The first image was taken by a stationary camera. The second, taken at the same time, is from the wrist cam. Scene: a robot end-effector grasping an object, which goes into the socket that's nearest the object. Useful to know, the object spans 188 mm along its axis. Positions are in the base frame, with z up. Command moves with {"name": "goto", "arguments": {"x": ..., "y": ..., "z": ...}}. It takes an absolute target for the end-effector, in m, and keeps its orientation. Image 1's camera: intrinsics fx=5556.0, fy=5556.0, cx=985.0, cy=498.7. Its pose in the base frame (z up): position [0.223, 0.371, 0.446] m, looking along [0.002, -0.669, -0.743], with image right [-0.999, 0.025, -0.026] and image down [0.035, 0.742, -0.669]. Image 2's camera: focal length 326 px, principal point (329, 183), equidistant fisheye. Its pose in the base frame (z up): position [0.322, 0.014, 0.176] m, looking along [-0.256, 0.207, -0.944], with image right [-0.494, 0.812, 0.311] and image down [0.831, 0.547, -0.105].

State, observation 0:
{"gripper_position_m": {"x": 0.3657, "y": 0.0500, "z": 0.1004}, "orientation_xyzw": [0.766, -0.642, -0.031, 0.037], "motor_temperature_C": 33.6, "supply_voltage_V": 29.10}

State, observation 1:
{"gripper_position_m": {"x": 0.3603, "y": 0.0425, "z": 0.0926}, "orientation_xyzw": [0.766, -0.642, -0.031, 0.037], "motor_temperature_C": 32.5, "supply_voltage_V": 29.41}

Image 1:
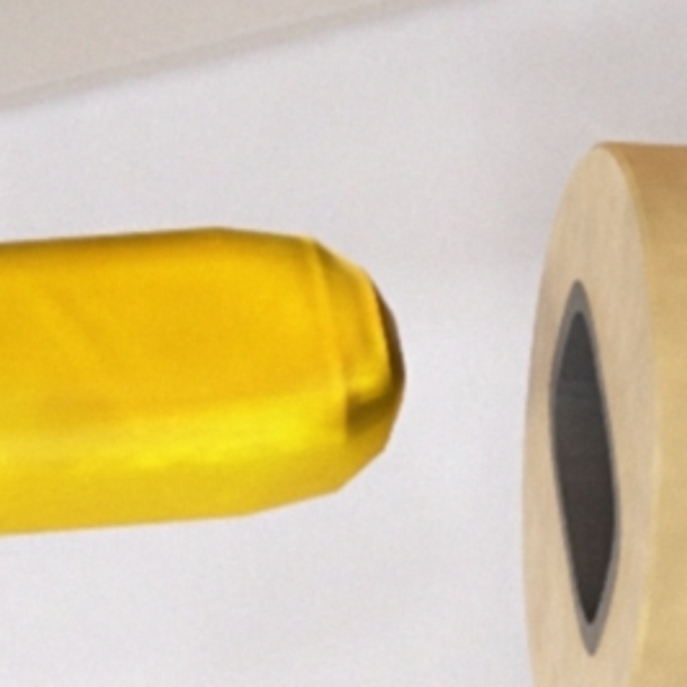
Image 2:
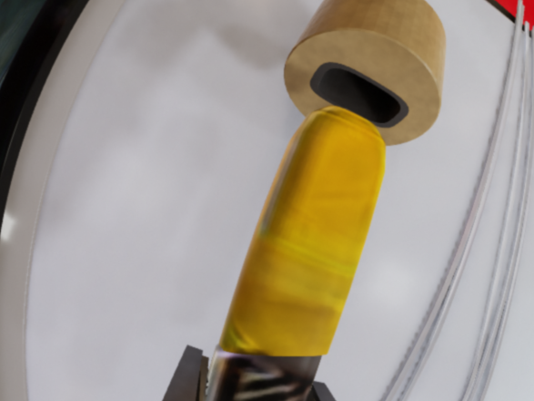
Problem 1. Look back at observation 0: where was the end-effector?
{"x": 0.3657, "y": 0.0500, "z": 0.1004}

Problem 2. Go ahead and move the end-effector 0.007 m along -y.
{"name": "goto", "arguments": {"x": 0.3603, "y": 0.0355, "z": 0.0926}}
